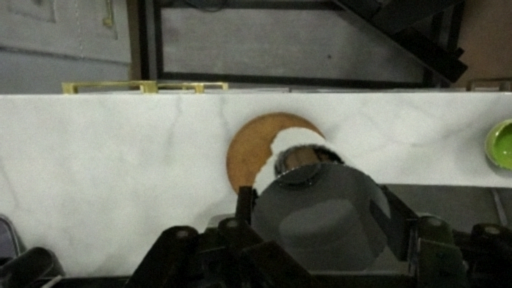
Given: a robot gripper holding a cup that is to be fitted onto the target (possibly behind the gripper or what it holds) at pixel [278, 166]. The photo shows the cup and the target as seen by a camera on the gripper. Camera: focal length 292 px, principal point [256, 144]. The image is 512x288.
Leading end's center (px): [294, 159]
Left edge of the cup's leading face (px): [264, 159]
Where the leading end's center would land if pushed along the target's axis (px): [293, 149]
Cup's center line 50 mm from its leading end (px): [303, 185]
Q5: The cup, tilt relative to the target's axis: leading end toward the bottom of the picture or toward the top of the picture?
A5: Up
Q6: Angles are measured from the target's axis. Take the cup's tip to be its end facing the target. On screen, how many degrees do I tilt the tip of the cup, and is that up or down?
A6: 6°, down
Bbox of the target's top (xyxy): [225, 113, 332, 215]
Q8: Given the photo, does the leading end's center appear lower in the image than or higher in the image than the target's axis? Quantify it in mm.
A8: Higher, 16.3 mm
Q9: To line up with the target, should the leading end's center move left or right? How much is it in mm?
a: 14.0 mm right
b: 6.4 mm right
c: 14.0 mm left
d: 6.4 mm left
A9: c
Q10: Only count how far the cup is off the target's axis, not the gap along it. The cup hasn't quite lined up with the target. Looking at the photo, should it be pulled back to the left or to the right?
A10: It should be pulled back to the left.
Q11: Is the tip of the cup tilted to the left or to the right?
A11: The tip is tilted to the left.
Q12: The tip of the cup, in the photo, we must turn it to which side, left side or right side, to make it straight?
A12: right
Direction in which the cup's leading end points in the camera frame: [0.00, -0.29, 0.96]
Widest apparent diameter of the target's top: 107 px
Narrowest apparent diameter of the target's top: 102 px
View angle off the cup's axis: 21°
